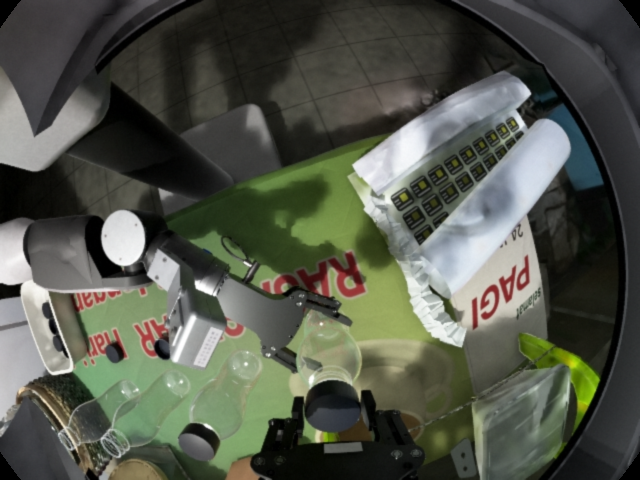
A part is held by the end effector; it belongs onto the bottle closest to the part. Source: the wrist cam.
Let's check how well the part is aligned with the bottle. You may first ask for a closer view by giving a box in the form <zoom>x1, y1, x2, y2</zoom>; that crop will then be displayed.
<zoom>300, 350, 400, 450</zoom>
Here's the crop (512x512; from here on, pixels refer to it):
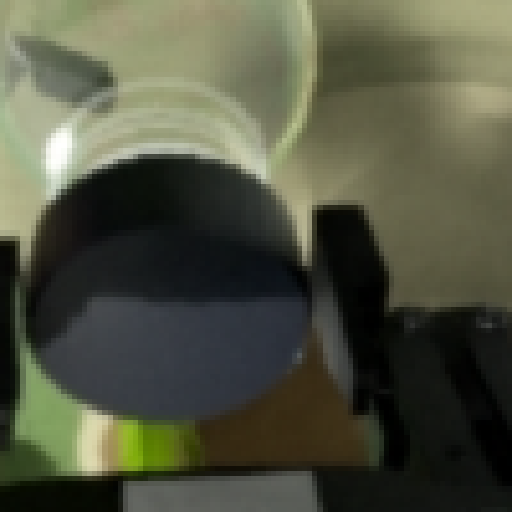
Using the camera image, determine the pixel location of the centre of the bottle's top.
(163, 236)
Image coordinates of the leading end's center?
(164, 258)
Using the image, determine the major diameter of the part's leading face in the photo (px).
271 px
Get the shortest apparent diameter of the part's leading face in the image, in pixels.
199 px
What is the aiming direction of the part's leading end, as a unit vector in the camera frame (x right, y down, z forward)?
[-0.01, -0.06, 1.00]
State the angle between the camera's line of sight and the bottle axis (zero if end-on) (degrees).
33 degrees
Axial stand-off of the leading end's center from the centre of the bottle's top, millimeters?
6.6 mm
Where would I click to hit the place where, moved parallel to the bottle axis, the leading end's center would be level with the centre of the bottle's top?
(162, 235)
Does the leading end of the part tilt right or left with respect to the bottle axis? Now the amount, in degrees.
0 degrees
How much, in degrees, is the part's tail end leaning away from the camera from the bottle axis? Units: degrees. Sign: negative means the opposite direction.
5
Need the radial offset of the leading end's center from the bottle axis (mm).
0.3 mm
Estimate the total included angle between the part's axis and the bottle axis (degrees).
5 degrees
